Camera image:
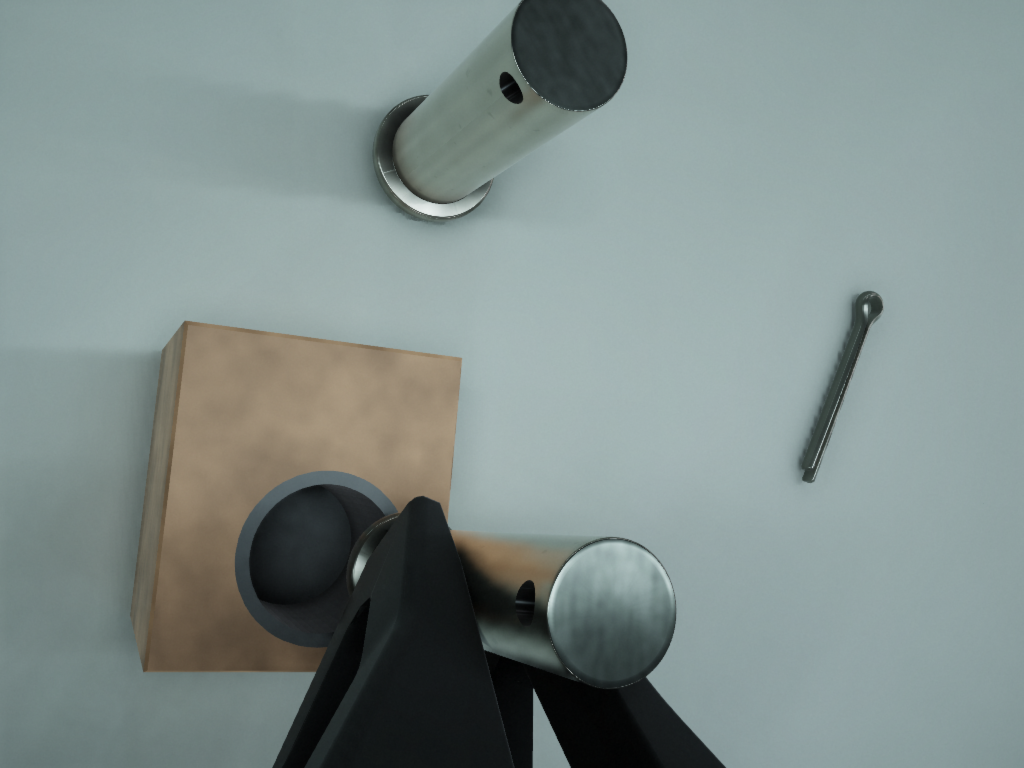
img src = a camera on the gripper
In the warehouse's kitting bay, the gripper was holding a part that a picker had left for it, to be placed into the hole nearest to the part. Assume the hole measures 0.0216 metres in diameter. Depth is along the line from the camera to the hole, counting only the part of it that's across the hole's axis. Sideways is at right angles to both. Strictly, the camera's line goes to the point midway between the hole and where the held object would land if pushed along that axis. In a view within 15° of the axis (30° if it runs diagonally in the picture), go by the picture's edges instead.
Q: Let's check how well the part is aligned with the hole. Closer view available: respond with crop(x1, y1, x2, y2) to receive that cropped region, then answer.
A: crop(210, 298, 680, 768)
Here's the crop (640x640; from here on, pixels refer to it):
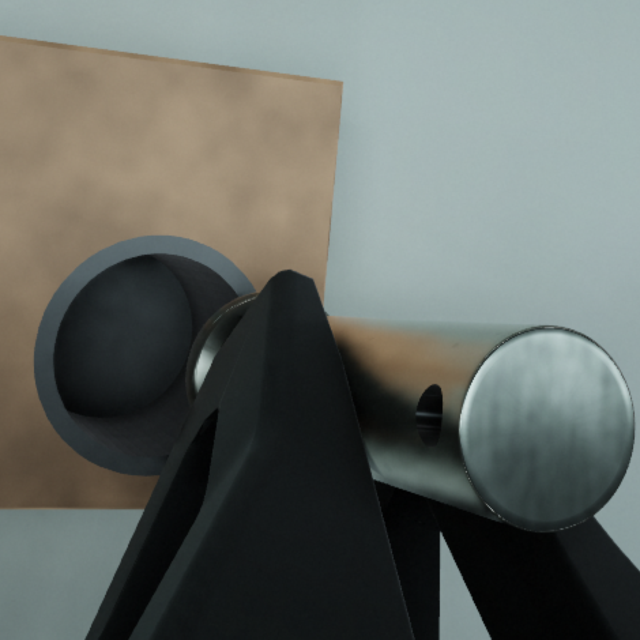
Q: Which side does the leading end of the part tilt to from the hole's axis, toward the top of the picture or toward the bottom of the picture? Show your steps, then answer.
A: Leading end at (266, 375)
50 mm back along its center line: (466, 412)
If it were straight, that would be at (465, 457)
The difference has a component of 41.2 px toward the top of the picture
At about 13.6 px/mm, that's 41.2 / 13.6 = 3.0 mm
Its tail end leans asin(3.0 / 50) = 3° that way, so its leading end points toward the bottom of the picture
So: down
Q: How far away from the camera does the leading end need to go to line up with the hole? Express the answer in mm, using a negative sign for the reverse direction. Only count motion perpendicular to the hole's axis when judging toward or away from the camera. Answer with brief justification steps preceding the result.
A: Leading end at (266, 375), hole at (156, 354)
Gap along the axis ≈ 1.5 mm
Pushed straight in, it lands at (262, 373)
Its miss has a component of 104.3 px further from the camera
Scale that way ≈ 8.84 px/mm
Offset = 104.3 / 8.84 = 11.8 mm
So: -11.8
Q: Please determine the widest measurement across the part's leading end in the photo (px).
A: 172 px
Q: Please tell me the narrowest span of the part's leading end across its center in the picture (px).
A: 160 px
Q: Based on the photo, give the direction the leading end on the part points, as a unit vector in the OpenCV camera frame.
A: [-0.40, 0.12, 0.91]
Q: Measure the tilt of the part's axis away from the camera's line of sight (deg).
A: 18°
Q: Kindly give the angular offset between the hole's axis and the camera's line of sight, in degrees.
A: 14°
